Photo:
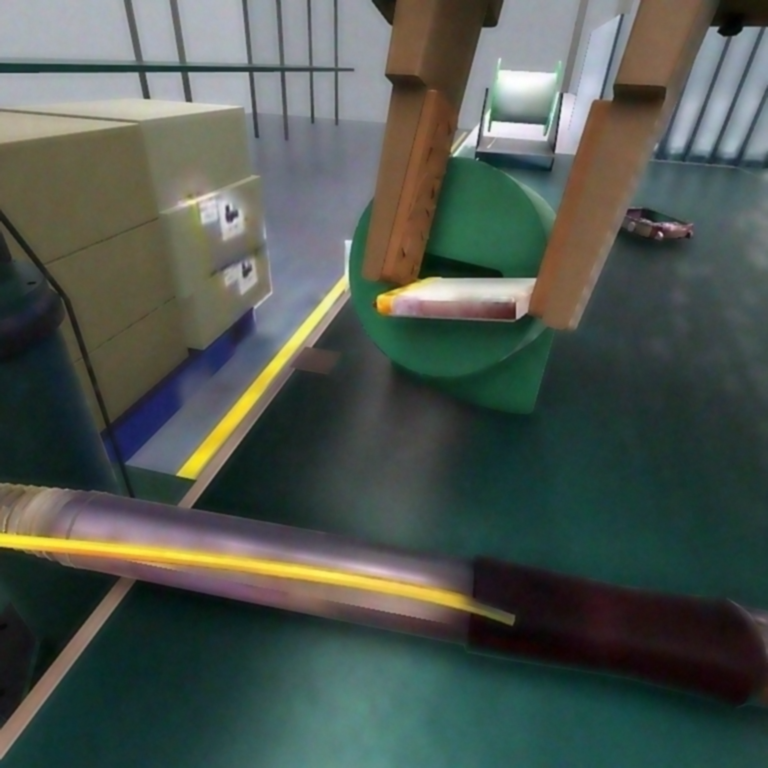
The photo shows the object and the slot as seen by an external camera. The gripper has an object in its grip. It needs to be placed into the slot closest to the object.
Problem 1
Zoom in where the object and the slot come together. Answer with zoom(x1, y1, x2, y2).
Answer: zoom(300, 100, 700, 500)
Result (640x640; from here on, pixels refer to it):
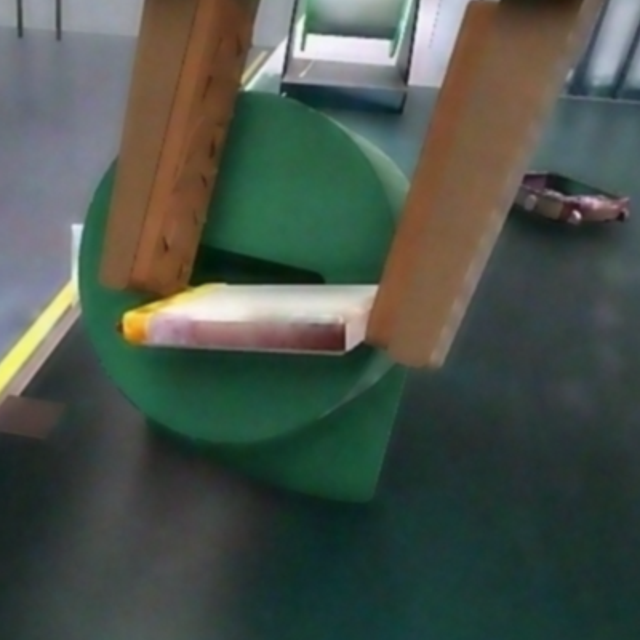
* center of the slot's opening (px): [219, 276]
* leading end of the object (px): [296, 297]
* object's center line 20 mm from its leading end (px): [233, 341]
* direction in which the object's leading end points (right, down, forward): [0.52, -0.40, 0.76]
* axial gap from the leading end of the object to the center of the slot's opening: 2.4 mm
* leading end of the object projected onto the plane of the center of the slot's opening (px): [302, 296]
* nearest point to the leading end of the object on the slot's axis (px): [212, 277]

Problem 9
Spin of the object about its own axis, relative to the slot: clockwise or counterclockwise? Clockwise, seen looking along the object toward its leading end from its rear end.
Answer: counterclockwise

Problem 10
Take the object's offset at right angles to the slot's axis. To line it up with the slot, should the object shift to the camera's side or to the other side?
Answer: the other side

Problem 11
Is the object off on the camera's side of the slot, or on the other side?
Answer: the camera's side

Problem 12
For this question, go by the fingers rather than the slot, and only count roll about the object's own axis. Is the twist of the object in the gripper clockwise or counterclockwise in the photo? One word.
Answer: counterclockwise

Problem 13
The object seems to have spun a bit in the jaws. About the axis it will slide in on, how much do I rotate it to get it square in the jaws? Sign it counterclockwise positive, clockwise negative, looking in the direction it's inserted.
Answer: -12.8°

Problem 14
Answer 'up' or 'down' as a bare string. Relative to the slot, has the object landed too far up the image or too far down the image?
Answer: down

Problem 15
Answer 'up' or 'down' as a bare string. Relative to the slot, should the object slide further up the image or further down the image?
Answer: up

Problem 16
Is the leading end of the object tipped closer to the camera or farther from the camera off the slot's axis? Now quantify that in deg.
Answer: closer, 3.5°

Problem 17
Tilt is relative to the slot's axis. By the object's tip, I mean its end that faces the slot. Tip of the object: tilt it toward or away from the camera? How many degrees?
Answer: Away, 3.5°
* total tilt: 12.3°
